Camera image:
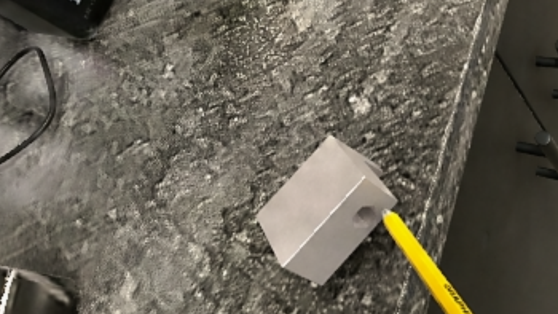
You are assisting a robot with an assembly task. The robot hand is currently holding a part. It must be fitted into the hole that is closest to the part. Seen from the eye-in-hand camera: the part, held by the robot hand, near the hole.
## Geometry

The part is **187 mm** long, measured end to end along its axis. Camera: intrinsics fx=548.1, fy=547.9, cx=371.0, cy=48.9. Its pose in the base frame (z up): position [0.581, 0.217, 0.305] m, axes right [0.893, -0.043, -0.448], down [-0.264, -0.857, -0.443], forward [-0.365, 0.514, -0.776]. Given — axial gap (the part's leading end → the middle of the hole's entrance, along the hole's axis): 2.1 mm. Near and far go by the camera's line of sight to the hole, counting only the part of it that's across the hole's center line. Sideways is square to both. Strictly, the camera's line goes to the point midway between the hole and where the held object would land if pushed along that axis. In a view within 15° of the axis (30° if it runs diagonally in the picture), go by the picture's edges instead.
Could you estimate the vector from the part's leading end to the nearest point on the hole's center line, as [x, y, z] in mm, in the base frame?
[-6.9, -4.8, 2.7]

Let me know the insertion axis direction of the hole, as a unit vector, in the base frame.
[-0.62, 0.76, -0.22]

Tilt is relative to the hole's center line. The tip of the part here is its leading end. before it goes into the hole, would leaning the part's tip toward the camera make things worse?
no

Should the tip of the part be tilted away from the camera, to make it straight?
No

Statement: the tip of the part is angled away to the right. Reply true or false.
true

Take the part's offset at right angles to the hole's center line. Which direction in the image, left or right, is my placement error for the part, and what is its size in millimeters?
Right, 9 mm

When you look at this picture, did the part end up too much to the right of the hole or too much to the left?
right
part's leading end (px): [382, 208]
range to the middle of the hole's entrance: 26.6 cm
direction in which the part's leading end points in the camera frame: [-0.34, -0.24, 0.91]
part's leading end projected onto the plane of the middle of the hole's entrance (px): [380, 205]
